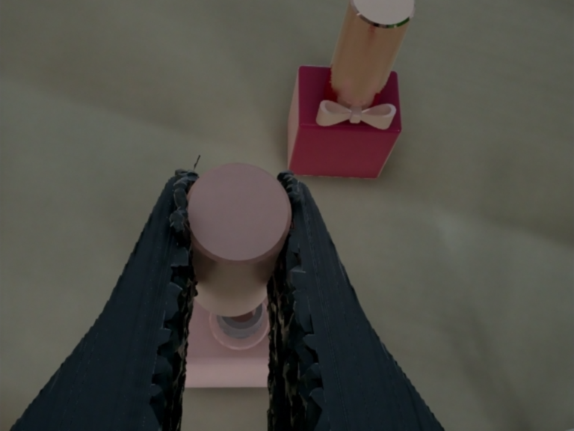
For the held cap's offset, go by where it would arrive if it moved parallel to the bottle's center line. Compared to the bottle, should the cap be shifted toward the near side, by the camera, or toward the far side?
Toward the near side, 1 mm.

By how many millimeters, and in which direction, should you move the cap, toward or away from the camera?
1 mm toward the camera

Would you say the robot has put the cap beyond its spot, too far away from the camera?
Yes

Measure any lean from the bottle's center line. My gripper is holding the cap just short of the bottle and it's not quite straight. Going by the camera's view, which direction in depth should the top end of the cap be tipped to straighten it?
Away from the camera

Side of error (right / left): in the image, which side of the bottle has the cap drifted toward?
Left
